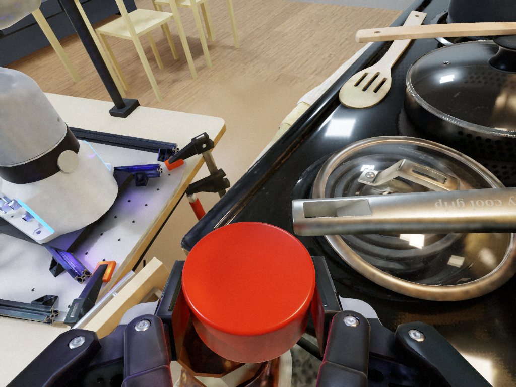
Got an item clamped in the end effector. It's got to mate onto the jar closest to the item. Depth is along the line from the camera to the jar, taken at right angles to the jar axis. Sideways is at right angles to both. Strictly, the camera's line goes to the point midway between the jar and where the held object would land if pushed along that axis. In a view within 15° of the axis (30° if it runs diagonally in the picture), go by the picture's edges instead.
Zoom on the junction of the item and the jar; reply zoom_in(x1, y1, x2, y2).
zoom_in(160, 97, 450, 387)
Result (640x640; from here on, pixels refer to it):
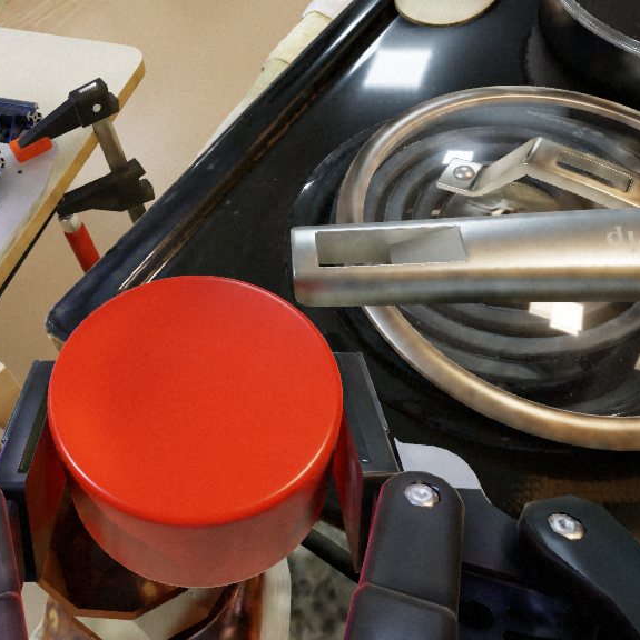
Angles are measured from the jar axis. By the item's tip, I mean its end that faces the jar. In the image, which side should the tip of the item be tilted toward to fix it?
Right
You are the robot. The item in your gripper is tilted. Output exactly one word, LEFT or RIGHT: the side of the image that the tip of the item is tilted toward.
LEFT
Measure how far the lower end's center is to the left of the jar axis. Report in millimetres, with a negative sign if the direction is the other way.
-19.1
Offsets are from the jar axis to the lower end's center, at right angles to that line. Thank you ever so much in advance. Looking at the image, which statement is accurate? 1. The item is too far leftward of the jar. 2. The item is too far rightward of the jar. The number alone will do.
2
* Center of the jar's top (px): (123, 500)
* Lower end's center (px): (199, 454)
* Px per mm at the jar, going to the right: 4.6
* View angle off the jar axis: 24 degrees
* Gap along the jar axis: 14.9 mm
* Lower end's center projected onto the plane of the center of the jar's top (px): (209, 481)
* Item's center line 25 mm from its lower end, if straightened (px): (179, 401)
